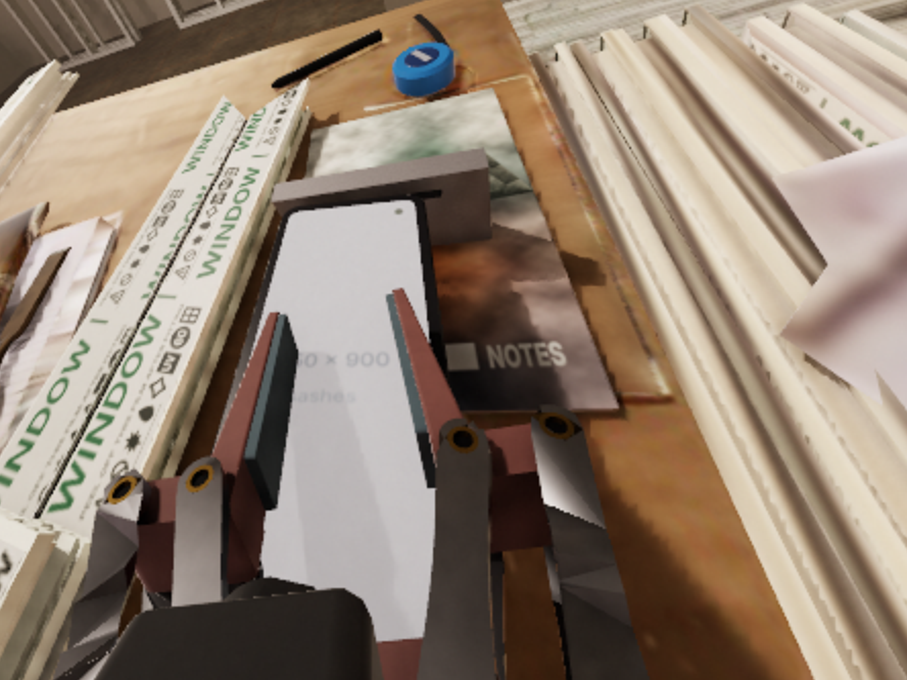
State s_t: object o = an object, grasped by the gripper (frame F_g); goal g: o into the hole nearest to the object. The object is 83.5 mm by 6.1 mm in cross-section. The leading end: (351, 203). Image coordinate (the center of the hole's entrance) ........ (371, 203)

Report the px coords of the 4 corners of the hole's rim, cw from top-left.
(305, 209), (441, 188), (443, 196), (309, 215)

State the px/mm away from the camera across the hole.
1.1

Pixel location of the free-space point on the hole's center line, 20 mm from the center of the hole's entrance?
(370, 229)

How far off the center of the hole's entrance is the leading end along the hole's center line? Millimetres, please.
5.7 mm

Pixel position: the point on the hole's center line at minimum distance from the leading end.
(370, 210)

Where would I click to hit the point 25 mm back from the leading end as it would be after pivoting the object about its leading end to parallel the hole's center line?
(349, 237)

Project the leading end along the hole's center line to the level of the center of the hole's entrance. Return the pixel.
(352, 195)

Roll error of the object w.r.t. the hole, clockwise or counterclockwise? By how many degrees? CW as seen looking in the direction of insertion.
5 degrees clockwise

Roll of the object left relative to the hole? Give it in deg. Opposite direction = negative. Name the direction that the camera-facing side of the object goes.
-5

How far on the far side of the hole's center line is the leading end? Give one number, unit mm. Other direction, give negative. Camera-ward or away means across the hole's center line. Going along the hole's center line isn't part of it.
-6.1

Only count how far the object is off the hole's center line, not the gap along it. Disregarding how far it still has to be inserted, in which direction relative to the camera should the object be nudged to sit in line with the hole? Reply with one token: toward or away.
away

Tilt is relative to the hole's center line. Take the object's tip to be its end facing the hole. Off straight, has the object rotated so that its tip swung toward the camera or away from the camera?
Away from the camera

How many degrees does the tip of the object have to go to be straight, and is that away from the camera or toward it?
10°, toward the camera
